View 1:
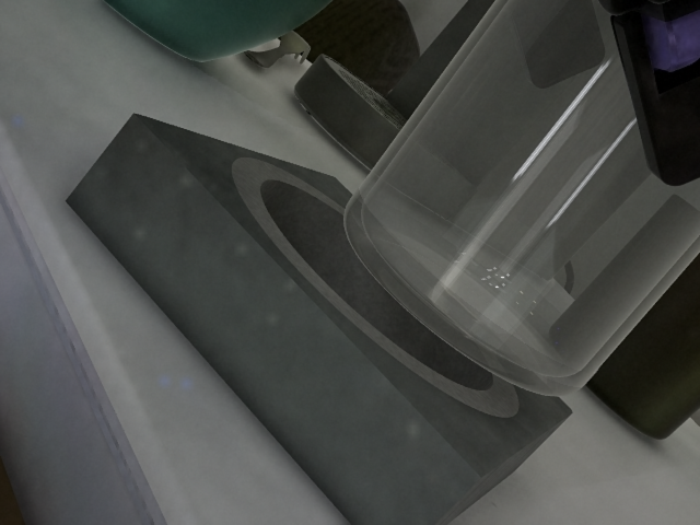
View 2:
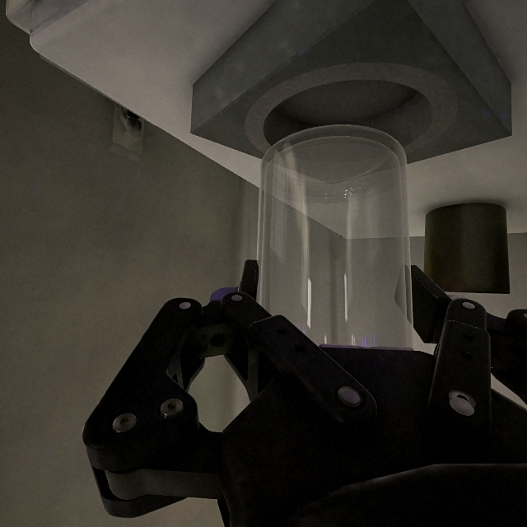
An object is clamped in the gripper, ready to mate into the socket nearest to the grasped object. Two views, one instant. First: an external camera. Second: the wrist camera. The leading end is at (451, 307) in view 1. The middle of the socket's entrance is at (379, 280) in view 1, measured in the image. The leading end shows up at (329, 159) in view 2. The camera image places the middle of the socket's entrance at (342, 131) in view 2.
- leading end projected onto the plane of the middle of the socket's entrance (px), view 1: (436, 324)
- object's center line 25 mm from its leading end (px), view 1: (512, 230)
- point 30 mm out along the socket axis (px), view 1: (459, 191)

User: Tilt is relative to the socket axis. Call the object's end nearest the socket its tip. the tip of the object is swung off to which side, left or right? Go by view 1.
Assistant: right

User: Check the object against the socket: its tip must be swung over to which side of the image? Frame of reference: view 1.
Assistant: Left

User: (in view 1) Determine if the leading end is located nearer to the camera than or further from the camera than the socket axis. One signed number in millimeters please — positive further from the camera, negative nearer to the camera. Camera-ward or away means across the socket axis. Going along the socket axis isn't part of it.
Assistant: 7

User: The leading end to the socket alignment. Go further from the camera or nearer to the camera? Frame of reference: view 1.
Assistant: nearer

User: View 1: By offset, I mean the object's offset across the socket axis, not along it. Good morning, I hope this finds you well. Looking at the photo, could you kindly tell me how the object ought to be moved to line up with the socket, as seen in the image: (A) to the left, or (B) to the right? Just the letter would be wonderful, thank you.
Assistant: A

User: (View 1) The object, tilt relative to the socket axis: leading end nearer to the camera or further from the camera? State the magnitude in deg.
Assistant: 2.0 degrees further

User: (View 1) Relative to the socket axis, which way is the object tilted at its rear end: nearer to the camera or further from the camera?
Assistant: nearer
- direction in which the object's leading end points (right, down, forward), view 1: [-0.58, 0.77, 0.25]
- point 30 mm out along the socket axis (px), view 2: (341, 193)
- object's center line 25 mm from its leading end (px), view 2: (329, 204)
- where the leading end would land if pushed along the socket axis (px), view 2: (329, 148)
